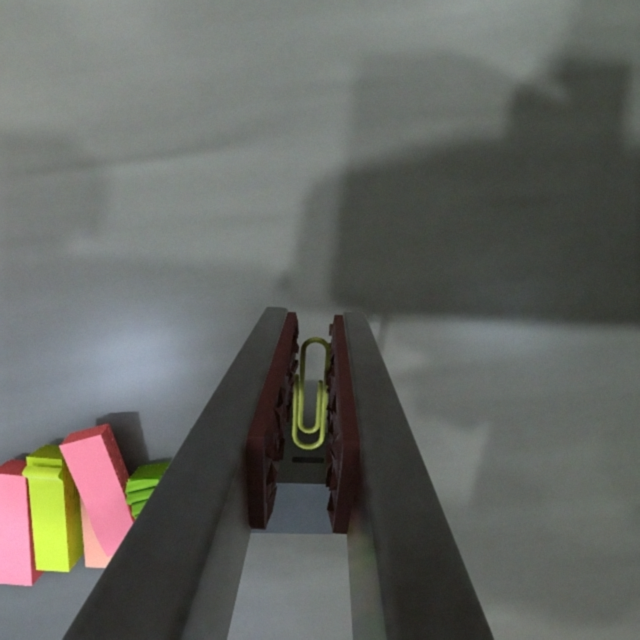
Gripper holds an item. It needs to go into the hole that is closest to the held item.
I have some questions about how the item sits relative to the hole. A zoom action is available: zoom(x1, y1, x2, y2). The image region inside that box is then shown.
zoom(200, 330, 390, 520)
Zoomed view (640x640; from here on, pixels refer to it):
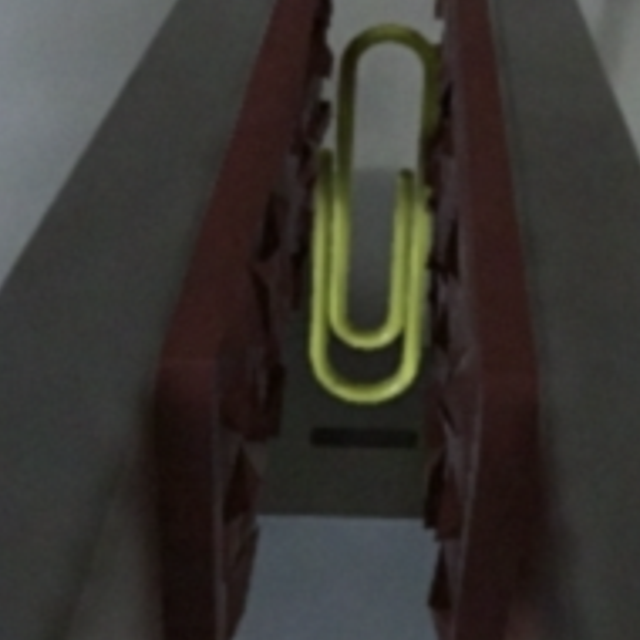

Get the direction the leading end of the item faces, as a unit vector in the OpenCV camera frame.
[-0.06, 0.94, 0.34]

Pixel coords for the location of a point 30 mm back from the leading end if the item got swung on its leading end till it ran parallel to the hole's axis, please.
[382, 77]

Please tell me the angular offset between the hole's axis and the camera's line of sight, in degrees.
40°

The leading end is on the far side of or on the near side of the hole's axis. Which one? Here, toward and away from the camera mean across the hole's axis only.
Near side

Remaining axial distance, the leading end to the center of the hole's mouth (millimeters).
6.4 mm

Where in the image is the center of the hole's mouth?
[363, 437]

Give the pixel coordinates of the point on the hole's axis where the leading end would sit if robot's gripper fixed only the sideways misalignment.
[367, 381]

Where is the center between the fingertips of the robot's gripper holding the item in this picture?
[383, 43]

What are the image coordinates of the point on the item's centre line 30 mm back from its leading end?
[381, 63]

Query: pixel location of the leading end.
[362, 399]

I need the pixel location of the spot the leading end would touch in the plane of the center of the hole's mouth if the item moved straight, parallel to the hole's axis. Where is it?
[359, 456]

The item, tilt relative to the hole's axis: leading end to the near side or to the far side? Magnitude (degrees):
Near side, 4°

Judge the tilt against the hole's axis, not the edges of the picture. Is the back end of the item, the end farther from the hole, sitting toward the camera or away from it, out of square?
Away from it
